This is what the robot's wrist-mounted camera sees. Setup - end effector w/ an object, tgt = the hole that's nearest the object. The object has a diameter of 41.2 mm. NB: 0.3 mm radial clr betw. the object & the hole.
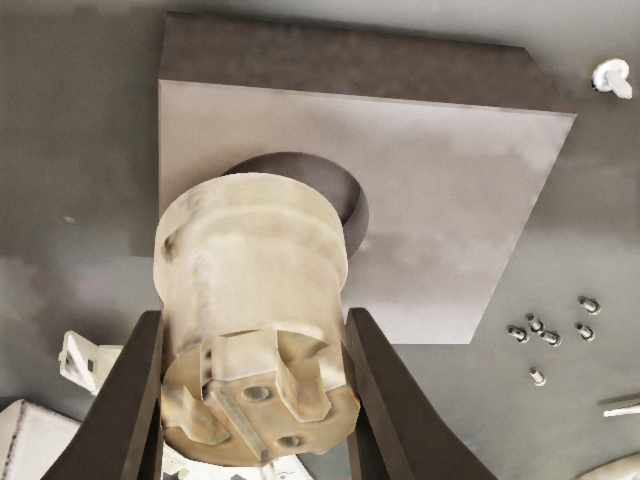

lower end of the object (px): (250, 241)
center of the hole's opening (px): (284, 225)
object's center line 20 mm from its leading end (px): (254, 314)
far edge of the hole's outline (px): (288, 286)
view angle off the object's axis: 46 deg
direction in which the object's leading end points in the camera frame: [-0.11, -0.72, 0.69]
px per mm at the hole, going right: 4.2
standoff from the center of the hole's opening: 10.8 mm
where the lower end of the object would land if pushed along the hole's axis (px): (248, 211)
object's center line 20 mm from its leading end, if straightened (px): (255, 309)
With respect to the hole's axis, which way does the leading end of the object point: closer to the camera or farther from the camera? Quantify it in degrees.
4 deg closer
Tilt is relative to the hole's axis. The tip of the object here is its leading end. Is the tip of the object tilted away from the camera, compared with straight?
No
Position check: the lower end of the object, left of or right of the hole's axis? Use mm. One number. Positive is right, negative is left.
-7.9
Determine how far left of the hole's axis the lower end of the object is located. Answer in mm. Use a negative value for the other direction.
7.9
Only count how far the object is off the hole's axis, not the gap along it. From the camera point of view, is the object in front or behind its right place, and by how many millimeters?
In front, 5.3 mm
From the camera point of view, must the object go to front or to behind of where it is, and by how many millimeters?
To behind, 5.3 mm
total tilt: 4 deg
